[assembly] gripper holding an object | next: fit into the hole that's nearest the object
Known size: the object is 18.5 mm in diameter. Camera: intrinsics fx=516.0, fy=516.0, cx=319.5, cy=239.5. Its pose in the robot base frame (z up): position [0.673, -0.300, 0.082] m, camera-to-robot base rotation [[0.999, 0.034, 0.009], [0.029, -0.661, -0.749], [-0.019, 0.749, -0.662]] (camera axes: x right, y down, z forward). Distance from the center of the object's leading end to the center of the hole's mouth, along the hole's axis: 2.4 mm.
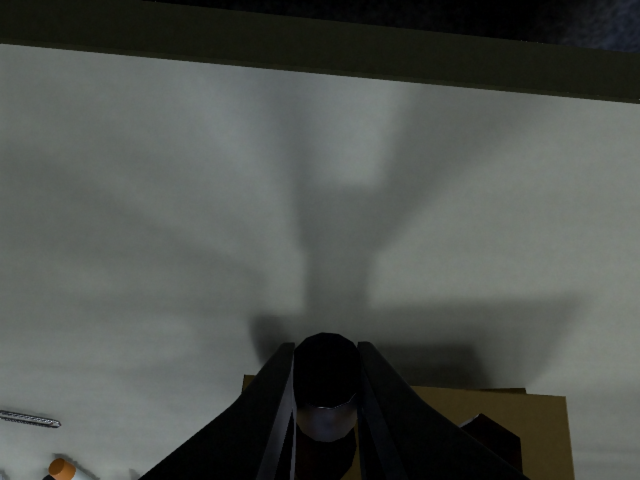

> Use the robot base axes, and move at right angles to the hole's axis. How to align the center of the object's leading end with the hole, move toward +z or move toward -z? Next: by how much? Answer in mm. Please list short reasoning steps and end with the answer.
Move to the right ≈ -3.3 mm, along [0.99, 0.14, 0.01]
Move toward the bottom of the picture ≈ 9.0 mm, along [0.03, -0.27, 0.96]
z: -3.3 × 0.01 + 9.0 × 0.96 = 8.6 mm
=> +z, 8.6 mm
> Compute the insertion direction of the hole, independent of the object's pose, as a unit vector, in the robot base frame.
[0.14, -0.95, -0.27]
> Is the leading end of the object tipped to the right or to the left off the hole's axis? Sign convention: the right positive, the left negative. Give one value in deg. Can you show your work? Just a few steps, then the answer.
Leading end at [326, 407]
30 mm back along its center line: [326, 383]
If it were straight, that would be at [311, 388]
The difference has a component of 14.8 px to the right
At about 4.36 px/mm, that's 14.8 / 4.36 = 3.4 mm
Its rear end leans asin(3.4 / 30) = 7° that way, so its leading end points to the left
=> -7
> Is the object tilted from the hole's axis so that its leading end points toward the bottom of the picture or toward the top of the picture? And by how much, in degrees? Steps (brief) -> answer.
Leading end at [326, 407]
30 mm back along its center line: [326, 383]
If it were straight, that would be at [311, 388]
The difference has a component of 4.6 px toward the top of the picture
At about 4.49 px/mm, that's 4.6 / 4.49 = 1.0 mm
Its rear end leans asin(1.0 / 30) = 2° that way, so its leading end points toward the bottom of the picture
=> down, 2°
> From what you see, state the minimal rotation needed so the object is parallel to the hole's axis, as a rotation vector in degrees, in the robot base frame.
[2, -1, 6]
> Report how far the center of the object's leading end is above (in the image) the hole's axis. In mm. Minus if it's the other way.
9.0
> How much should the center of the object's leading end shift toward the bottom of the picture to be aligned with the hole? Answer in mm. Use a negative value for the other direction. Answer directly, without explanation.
9.0
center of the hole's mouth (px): [315, 443]
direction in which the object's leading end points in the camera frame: [0.01, 0.47, 0.88]
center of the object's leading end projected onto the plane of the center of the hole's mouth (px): [326, 408]
